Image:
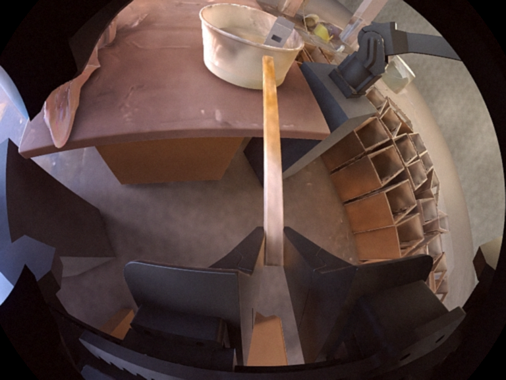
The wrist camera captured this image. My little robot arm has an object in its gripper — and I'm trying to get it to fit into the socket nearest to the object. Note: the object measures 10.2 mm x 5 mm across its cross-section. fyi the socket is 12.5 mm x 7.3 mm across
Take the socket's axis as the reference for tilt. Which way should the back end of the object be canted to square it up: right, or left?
It should be canted left.

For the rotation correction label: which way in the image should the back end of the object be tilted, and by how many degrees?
Left, 13°

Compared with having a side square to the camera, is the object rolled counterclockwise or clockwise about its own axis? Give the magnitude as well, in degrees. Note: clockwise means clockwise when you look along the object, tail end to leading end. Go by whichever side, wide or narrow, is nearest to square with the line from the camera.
Hard to tell from this view: somewhere between 35° clockwise and 2° clockwise. I'd look again from closer, or from another side.

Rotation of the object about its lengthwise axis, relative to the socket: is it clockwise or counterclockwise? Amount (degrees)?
Hard to tell from this view: somewhere between 25° clockwise and 8° counterclockwise. A closer look or another angle would help.

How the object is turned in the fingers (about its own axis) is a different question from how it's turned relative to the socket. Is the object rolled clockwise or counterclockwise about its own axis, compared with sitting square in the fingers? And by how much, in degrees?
Unclear from this view: probably between 25° clockwise and 8° counterclockwise. I'd look again from closer, or from another side.
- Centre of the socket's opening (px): (276, 38)
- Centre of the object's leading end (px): (267, 57)
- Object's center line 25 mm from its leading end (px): (268, 70)
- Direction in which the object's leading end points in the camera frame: [0.02, -0.93, 0.37]

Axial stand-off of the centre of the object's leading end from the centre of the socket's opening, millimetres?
Can't tell exactly at this size: probably 51 to 78 mm. A closer look would help.
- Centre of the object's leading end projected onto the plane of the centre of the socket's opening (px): (276, 38)
